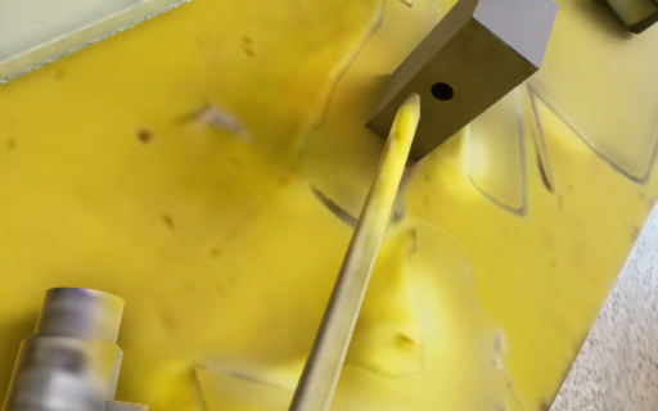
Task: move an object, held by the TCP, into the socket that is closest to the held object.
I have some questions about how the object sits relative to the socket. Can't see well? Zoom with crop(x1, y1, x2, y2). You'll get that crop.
crop(320, 10, 490, 180)
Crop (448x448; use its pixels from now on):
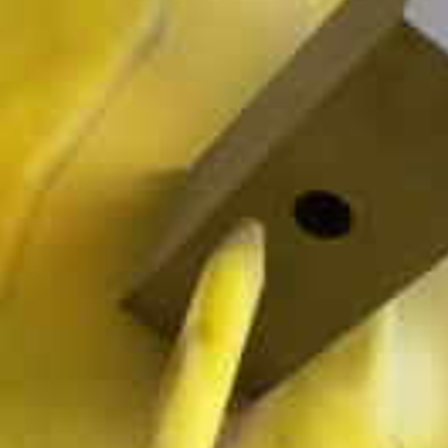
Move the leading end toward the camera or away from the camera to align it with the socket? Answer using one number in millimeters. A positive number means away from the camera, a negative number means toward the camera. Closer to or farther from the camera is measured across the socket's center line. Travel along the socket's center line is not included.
7.0
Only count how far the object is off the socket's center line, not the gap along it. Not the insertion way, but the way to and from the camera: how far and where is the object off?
7.0 mm too close to the camera
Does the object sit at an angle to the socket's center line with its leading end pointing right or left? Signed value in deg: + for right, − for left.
-4.1
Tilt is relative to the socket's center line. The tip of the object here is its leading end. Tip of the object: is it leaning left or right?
Left.
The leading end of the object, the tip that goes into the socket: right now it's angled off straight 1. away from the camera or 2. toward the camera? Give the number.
1
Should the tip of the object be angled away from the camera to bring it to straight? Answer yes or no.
no
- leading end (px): (249, 229)
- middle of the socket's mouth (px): (322, 215)
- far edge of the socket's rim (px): (312, 236)
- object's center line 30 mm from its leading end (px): (204, 361)
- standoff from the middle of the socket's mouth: 15.6 mm
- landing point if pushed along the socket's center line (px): (283, 158)
